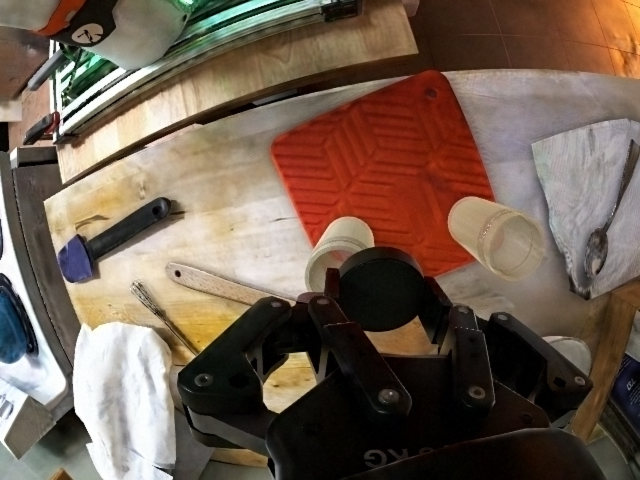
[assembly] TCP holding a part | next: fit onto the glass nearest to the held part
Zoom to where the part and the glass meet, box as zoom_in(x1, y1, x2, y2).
zoom_in(240, 140, 490, 390)
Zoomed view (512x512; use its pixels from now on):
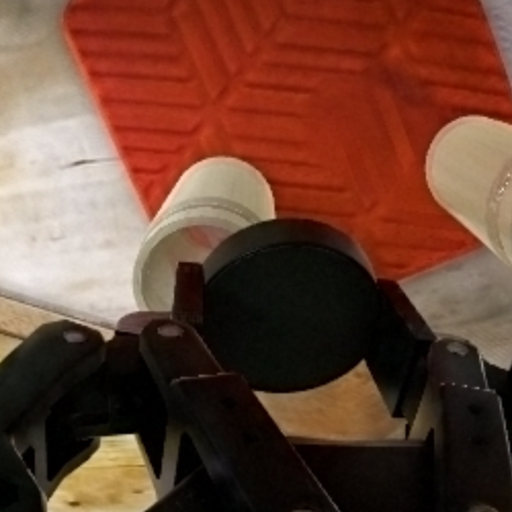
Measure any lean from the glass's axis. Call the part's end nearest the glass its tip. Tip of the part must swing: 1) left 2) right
2
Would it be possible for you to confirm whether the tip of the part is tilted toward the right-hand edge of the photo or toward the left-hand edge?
It is tilted toward the left-hand edge.
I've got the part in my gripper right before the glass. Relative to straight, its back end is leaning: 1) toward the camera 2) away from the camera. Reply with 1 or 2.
2
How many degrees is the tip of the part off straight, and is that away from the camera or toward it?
14°, toward the camera
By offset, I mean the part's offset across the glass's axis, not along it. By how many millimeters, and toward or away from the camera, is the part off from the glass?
5.6 mm toward the camera.
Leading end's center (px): (285,297)
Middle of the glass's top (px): (203,286)
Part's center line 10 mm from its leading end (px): (288,320)
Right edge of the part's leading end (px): (373,299)
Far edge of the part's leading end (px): (274,365)
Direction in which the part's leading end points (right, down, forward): [0.09, -0.46, 0.88]
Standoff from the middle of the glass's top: 17.9 mm
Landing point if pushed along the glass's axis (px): (283,275)
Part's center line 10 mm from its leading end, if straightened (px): (286,312)
